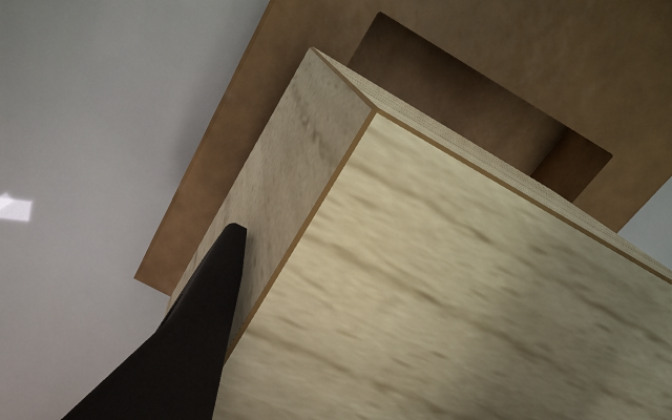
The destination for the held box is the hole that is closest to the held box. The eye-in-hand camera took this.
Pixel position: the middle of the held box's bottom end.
(362, 245)
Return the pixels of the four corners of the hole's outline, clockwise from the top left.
(379, 10), (614, 155), (454, 336), (251, 229)
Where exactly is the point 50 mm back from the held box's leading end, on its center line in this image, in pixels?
(403, 338)
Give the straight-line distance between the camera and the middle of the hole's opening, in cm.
20.3 cm
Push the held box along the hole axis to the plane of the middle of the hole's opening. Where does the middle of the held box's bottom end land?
(366, 200)
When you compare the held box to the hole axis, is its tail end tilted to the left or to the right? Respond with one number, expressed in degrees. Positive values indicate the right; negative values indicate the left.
13
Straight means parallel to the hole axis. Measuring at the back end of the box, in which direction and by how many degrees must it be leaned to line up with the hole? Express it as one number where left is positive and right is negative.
+13°
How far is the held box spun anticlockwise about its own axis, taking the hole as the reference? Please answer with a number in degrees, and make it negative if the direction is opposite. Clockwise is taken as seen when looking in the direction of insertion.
-1
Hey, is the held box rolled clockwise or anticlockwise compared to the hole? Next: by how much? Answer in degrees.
Clockwise, 1°
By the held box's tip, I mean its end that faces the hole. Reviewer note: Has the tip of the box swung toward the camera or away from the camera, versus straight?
The tip has swung 7° away from the camera.
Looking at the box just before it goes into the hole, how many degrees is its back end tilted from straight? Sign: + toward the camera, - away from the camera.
+7°
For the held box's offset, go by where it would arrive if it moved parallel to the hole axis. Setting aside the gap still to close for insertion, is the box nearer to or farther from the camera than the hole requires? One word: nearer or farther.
farther
